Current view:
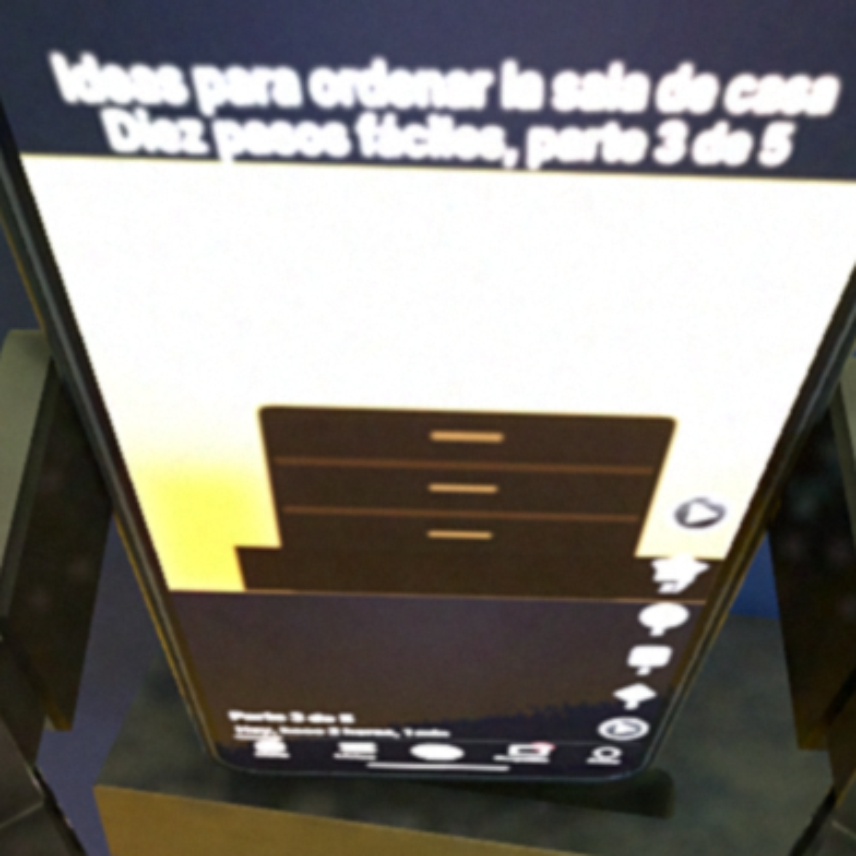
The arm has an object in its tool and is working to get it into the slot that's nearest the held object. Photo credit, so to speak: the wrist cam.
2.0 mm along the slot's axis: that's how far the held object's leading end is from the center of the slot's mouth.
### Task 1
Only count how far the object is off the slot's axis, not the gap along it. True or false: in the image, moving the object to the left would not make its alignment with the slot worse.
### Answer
False
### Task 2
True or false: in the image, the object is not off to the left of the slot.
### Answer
False
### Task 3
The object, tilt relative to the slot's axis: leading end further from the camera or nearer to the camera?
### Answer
Further
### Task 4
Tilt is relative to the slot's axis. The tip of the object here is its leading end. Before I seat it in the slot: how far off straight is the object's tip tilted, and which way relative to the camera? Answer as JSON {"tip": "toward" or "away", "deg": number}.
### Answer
{"tip": "away", "deg": 17}
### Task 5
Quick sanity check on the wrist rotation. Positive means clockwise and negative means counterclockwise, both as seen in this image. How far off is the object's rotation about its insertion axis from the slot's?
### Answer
-8°
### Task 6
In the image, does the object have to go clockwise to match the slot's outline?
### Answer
Yes.
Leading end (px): (429, 756)
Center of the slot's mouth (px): (458, 764)
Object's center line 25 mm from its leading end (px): (432, 691)
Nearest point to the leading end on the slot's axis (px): (458, 757)
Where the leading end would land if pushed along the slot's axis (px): (428, 763)
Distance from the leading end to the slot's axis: 5.2 mm
